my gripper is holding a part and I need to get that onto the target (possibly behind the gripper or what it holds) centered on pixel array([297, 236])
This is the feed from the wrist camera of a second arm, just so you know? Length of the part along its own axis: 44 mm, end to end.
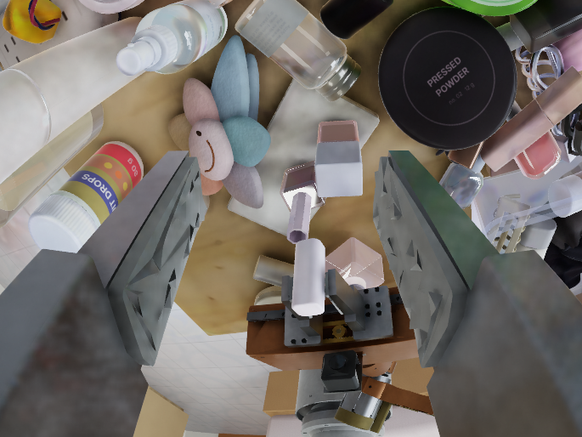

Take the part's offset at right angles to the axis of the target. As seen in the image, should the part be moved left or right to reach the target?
Left
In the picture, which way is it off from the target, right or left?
right
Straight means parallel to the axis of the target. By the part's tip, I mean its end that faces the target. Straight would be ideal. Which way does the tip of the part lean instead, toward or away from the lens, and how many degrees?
Toward the lens, 10.8°
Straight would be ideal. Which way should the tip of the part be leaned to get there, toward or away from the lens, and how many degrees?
Away from the lens, 10.8°
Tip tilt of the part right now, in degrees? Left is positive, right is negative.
+3.4°
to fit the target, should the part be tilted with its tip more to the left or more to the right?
right
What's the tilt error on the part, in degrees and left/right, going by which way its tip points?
3.4° left
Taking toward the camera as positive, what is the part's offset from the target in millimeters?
1.6 mm
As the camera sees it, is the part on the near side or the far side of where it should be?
the near side
